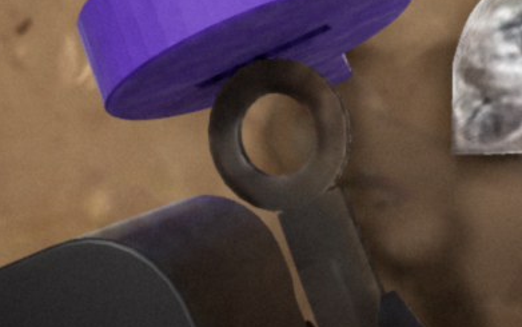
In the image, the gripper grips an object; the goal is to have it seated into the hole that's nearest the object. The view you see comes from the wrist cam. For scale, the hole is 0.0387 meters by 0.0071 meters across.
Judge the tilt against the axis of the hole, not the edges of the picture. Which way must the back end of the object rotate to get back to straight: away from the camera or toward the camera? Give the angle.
Toward the camera, 2°
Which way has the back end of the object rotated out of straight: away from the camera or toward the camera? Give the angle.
Away from the camera, 2°
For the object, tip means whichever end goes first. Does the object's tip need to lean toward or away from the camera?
It needs to lean away from the camera.
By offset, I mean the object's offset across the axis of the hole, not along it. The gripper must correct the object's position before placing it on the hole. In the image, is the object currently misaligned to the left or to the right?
To the left
